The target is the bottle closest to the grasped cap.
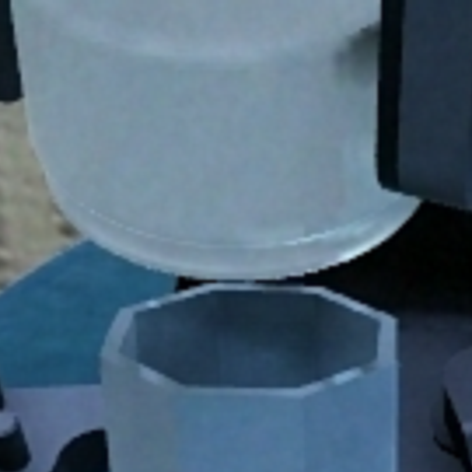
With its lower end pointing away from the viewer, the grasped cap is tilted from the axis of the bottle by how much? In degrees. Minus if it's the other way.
18
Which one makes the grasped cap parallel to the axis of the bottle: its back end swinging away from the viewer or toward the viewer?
away
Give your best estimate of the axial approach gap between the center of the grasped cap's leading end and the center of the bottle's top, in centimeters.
1.5 cm
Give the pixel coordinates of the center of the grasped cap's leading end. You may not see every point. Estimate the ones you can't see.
(241, 162)
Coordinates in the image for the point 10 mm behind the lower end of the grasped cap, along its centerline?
(232, 48)
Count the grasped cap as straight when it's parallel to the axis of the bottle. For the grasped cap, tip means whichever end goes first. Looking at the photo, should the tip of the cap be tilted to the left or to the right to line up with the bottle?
To the left.
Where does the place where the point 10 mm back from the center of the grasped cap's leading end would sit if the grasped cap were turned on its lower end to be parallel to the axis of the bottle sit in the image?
(234, 31)
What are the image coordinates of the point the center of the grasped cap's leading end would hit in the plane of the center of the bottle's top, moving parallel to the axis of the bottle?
(251, 336)
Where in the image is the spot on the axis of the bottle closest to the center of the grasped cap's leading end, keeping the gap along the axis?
(243, 161)
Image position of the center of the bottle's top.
(253, 335)
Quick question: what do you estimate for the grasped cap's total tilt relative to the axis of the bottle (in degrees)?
18°
